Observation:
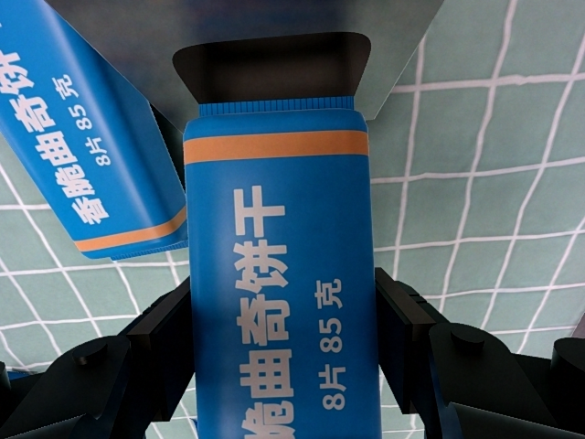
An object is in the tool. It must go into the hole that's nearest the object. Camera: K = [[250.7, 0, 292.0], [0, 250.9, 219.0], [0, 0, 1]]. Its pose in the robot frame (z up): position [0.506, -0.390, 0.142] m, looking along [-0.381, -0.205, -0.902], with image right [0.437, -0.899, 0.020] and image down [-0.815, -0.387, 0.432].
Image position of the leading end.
(275, 100)

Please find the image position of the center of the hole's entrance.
(275, 85)

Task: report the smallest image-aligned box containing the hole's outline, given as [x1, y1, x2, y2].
[158, 26, 380, 121]

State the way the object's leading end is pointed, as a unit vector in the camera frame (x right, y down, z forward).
[-0.05, -1.00, -0.01]

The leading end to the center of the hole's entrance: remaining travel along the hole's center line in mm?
3 mm

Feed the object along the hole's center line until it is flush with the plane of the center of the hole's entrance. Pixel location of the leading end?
(275, 92)

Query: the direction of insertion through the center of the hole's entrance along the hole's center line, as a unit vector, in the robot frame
[0.73, 0.43, -0.52]

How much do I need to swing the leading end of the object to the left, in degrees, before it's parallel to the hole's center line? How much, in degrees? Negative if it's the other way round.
1.6

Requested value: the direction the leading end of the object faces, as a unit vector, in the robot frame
[0.79, 0.43, -0.43]

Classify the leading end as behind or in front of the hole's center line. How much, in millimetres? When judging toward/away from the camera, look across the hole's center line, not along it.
behind, 4 mm

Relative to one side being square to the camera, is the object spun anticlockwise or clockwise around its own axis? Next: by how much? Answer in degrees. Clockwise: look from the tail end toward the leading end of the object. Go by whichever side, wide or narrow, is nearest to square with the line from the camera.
anticlockwise, 3.3°

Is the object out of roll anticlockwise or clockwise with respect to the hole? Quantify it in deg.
clockwise, 0.1°

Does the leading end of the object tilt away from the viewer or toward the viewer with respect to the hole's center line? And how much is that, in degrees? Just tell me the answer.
toward, 6.4°

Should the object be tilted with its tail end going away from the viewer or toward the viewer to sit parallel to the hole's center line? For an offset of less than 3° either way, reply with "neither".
toward
